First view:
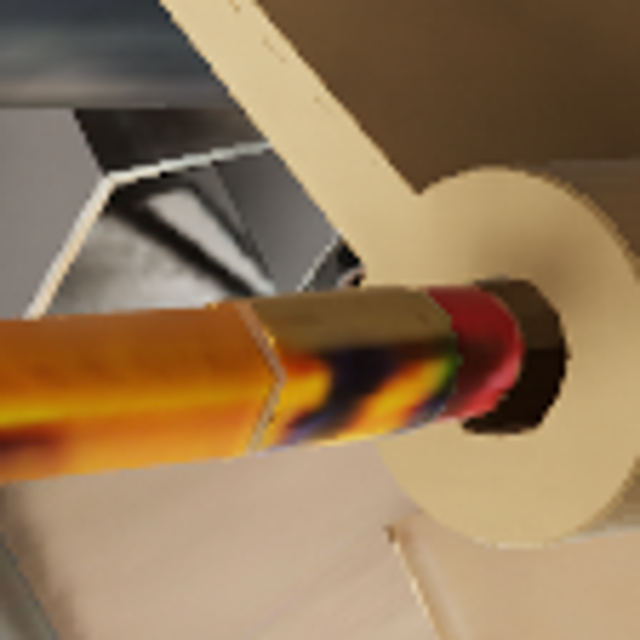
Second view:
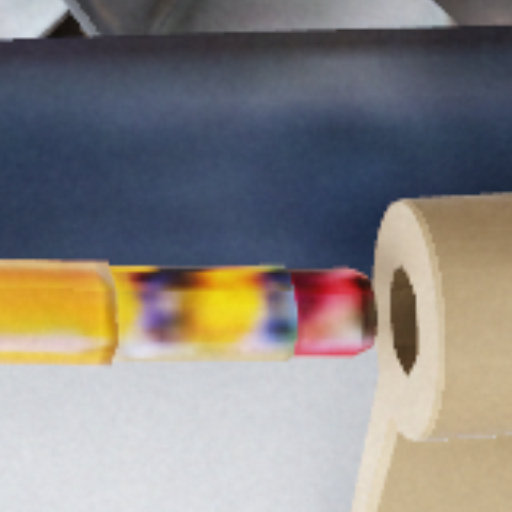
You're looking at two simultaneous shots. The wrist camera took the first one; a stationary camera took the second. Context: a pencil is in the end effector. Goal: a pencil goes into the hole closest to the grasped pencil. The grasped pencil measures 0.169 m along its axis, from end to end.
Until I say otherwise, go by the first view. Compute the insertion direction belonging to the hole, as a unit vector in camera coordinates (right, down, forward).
[0.71, 0.01, 0.71]
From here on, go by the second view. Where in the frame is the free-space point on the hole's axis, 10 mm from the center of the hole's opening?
(290, 327)
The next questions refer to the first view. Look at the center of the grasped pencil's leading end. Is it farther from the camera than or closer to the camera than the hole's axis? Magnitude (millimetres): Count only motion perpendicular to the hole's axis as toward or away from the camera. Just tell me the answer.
1 mm closer
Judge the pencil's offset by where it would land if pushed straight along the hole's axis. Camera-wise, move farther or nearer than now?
Farther
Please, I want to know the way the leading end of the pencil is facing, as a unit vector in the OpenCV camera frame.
[0.65, 0.03, 0.76]
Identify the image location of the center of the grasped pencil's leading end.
(476, 351)
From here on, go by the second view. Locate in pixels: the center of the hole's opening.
(404, 320)
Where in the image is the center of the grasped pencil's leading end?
(370, 313)
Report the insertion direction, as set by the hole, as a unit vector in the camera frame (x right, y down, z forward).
[0.99, -0.06, 0.15]
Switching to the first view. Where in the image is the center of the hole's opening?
(498, 357)
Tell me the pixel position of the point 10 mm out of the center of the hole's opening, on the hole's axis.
(383, 369)
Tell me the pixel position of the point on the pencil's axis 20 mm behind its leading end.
(256, 372)
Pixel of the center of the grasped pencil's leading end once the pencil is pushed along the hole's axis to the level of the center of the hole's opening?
(508, 347)
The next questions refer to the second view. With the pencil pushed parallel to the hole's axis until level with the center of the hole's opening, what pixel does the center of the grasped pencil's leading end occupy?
(402, 311)
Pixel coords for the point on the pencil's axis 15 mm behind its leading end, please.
(198, 311)
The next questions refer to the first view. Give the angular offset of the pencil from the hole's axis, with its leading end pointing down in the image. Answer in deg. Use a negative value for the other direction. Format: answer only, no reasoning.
0
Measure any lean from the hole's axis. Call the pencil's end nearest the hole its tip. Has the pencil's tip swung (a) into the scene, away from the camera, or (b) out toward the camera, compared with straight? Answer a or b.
a
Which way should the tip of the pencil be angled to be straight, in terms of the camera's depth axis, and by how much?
Toward the camera, 4°
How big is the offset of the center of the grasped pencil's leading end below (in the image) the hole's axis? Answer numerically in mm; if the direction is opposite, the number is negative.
0
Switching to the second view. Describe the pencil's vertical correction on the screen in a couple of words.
Move it down
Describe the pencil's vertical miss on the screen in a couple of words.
Too far up
